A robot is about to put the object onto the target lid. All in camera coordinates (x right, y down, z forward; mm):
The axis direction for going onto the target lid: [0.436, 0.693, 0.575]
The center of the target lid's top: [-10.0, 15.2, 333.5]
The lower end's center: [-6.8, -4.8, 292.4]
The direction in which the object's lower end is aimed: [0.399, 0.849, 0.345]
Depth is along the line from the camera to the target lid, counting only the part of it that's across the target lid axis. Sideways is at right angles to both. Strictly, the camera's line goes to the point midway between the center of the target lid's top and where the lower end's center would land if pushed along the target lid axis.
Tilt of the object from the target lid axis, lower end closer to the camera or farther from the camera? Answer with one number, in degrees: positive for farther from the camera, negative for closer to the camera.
-14
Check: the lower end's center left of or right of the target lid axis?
right
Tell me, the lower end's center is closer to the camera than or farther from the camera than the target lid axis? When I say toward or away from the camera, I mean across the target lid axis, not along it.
closer
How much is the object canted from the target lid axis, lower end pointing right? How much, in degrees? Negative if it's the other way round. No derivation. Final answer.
-7
